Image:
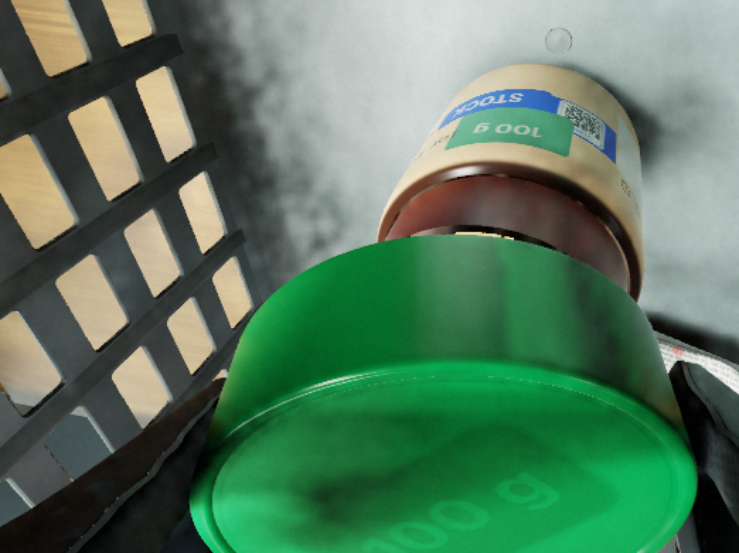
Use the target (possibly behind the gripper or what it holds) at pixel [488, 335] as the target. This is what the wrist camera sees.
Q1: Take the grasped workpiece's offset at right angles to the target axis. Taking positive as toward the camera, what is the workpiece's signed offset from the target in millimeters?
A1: +16.0 mm

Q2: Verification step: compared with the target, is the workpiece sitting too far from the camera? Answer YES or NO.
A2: NO

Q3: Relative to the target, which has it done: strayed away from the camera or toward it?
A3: toward

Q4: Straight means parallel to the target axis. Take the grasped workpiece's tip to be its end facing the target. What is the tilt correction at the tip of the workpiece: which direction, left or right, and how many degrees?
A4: Right, 14°
